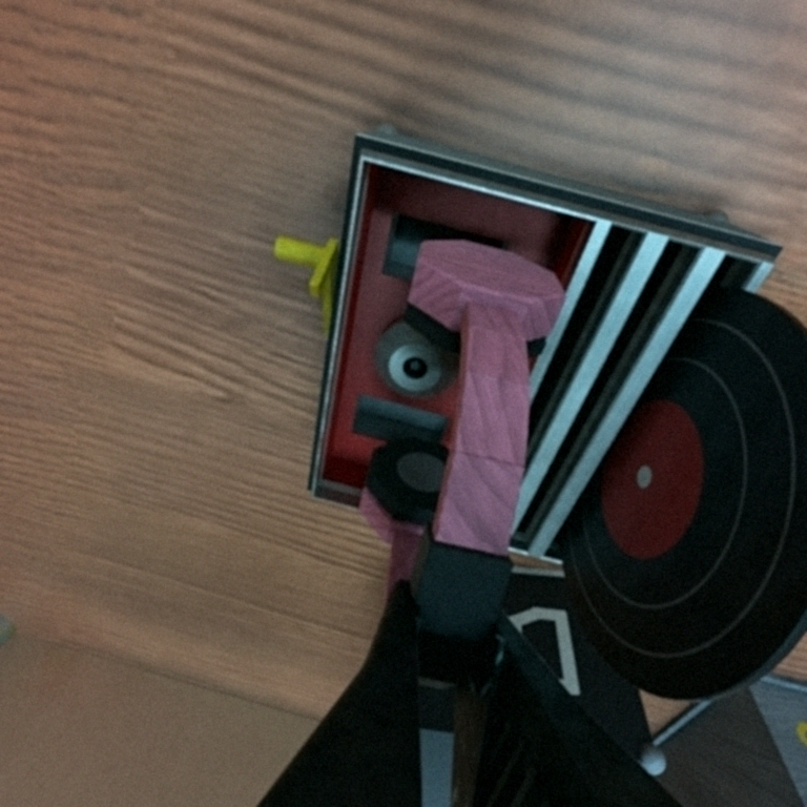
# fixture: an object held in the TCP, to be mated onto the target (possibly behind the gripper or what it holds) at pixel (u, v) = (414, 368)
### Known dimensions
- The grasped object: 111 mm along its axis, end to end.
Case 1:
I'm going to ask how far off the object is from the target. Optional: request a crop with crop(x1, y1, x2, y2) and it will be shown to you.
crop(260, 230, 670, 640)
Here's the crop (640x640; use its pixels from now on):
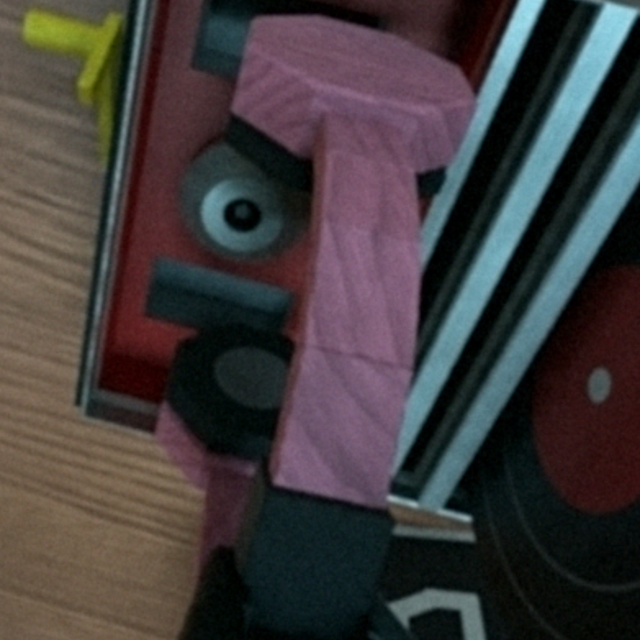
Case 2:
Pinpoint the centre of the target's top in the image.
[241, 215]
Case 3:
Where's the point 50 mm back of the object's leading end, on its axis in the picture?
[285, 357]
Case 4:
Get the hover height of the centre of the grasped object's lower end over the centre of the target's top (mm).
7.7 mm
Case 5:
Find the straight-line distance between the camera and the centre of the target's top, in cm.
19.3 cm
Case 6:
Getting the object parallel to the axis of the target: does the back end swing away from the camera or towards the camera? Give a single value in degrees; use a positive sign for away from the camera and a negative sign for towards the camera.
-1
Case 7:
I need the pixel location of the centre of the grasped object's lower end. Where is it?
[289, 231]
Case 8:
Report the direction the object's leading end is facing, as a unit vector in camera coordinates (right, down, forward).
[0.09, -0.56, 0.82]
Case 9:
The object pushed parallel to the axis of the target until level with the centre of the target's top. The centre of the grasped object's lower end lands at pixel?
[291, 217]
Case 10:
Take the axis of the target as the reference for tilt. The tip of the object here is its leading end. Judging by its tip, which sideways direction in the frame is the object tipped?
Left
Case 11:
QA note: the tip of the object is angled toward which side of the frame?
Left
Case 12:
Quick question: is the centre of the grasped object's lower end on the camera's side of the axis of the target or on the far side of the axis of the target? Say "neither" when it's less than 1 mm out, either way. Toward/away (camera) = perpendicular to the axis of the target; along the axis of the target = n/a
Camera's side
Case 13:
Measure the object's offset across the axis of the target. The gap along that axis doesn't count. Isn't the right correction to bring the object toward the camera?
No
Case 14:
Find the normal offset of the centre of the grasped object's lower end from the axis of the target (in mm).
13.5 mm
